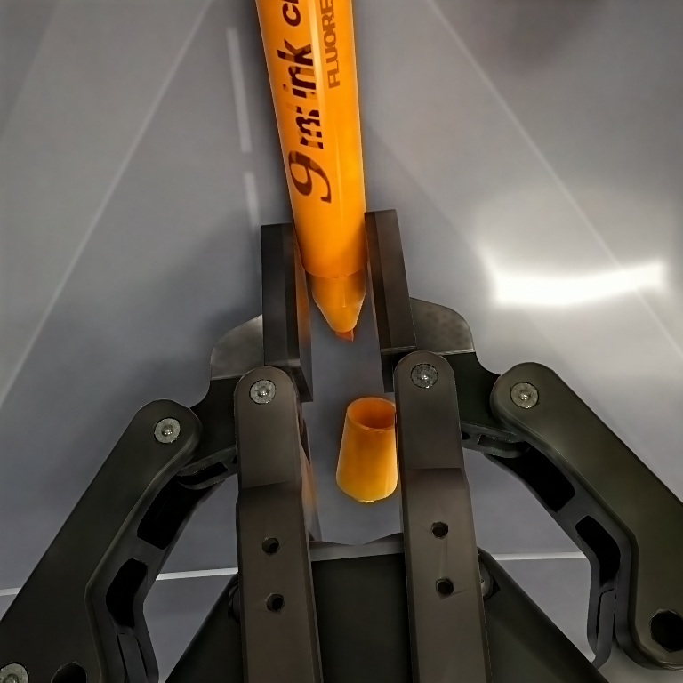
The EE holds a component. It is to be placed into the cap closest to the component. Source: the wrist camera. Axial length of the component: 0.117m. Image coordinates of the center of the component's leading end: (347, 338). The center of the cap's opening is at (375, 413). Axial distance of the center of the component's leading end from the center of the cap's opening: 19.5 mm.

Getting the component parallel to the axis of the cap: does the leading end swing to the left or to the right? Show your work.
Leading end at (347, 338)
50 mm back along its center line: (326, 169)
If it were straight, that would be at (364, 155)
The difference has a component of 33.8 px to the left
At about 4.35 px/mm, that's 33.8 / 4.35 = 7.8 mm
Its tail end leans asin(7.8 / 50) = 9° that way, so its leading end points to the right
Answer: Left
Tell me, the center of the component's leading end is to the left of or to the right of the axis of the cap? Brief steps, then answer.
Leading end at (347, 338), cap at (375, 413)
Gap along the axis ≈ 19.5 mm
Pushed straight in, it lands at (341, 396)
Its miss has a component of 35.2 px to the left
Scale that way ≈ 3.5 px/mm
Offset = 35.2 / 3.5 = 10.1 mm
Answer: Left
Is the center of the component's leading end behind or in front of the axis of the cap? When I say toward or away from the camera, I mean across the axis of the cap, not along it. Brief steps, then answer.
Leading end at (347, 338), cap at (375, 413)
Gap along the axis ≈ 19.5 mm
Pushed straight in, it lands at (341, 396)
Its miss has a component of 12.7 px away from the viewer
Scale that way ≈ 2.06 px/mm
Offset = 12.7 / 2.06 = 6.2 mm
Answer: Behind
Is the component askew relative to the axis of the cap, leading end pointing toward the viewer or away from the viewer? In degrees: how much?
Away, 11°
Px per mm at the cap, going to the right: 3.6
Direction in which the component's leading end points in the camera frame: [0.10, 0.75, 0.65]
